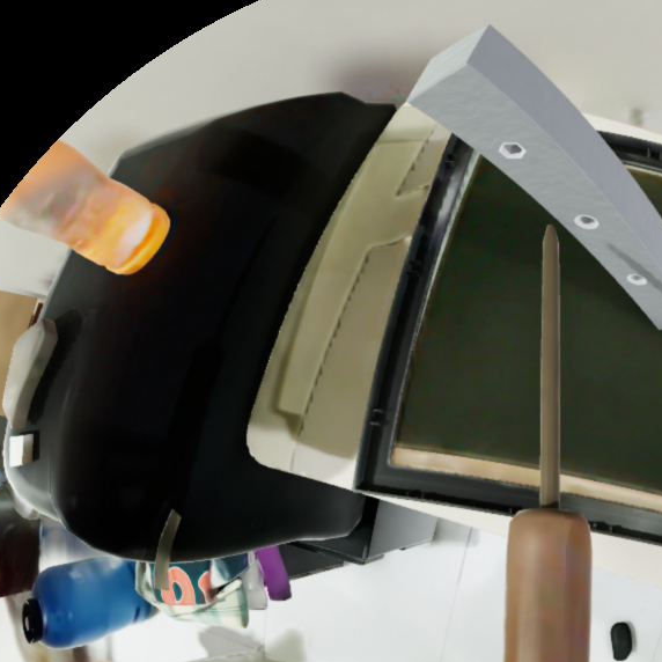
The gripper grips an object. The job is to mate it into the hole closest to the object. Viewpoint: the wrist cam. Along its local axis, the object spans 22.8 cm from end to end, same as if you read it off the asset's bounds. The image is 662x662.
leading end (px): [550, 226]
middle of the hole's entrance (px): [586, 222]
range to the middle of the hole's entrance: 19.1 cm
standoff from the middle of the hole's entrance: 13 mm
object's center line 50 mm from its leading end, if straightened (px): [525, 343]
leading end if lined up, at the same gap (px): [582, 246]
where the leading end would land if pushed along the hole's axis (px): [556, 202]
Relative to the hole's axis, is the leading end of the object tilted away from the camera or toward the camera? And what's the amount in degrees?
away, 10°
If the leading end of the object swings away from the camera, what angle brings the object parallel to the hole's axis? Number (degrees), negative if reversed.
-10
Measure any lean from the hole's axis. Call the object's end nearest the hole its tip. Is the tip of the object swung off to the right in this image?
No.
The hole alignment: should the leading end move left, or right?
right
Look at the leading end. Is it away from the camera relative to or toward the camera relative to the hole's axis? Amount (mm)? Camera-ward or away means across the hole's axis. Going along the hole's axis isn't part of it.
toward, 9 mm
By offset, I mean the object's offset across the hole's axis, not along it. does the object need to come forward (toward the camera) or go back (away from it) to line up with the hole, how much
back, 9 mm
